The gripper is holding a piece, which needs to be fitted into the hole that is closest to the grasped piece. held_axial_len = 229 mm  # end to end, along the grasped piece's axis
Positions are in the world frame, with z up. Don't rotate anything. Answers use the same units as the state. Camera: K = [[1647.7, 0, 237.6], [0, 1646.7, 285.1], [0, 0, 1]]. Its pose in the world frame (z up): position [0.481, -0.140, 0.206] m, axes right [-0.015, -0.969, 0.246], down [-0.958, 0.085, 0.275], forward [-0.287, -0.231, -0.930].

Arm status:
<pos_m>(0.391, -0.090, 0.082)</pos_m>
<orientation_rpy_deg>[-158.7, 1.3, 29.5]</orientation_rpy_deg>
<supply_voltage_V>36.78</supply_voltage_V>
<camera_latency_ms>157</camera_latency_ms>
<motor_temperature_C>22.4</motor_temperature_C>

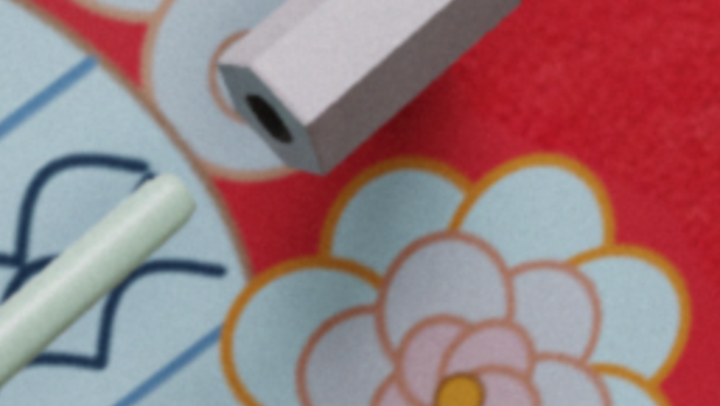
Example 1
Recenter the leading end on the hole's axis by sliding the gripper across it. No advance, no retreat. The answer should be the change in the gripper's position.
(0.000, 0.000, 0.000)
